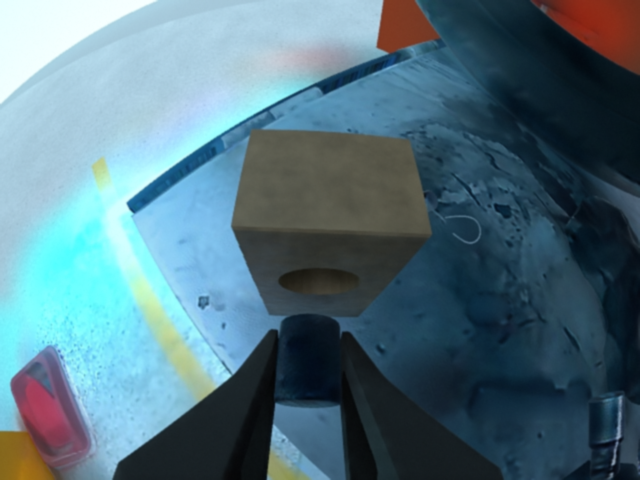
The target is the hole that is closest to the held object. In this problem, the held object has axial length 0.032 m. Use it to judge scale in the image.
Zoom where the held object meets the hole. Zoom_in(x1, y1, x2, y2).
zoom_in(220, 230, 420, 430)
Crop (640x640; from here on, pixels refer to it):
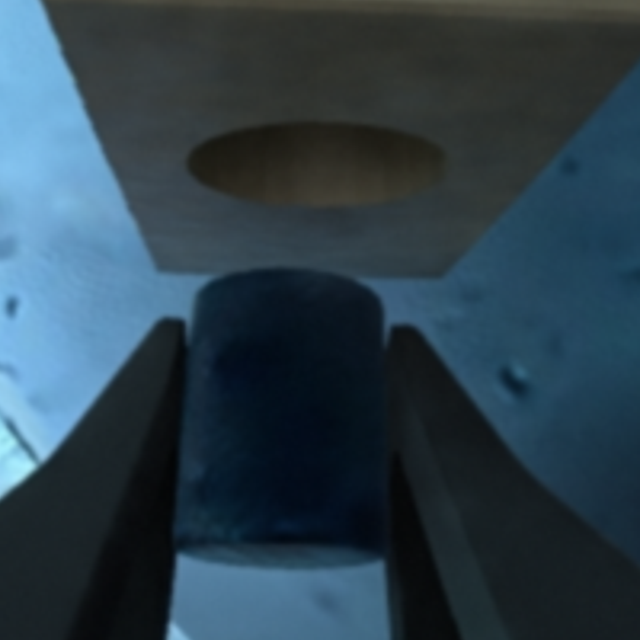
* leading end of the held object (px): (287,306)
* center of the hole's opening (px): (318,170)
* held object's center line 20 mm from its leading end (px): (283,461)
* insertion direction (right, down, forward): [0.00, -0.89, 0.46]
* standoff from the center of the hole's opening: 12 mm
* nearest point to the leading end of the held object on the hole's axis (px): (318,274)
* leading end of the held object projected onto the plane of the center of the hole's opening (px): (289,218)
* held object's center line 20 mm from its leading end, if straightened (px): (285,465)

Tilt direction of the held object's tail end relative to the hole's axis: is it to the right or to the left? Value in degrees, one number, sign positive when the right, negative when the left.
-0.7

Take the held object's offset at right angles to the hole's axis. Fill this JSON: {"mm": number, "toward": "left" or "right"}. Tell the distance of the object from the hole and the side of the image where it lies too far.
{"mm": 3, "toward": "left"}

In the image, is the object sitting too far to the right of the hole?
No

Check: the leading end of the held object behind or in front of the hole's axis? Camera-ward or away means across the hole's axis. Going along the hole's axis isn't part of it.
behind

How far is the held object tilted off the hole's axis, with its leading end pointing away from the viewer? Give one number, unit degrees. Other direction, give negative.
13.3

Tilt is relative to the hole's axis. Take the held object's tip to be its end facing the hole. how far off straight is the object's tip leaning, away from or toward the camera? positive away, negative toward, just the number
+13.3°
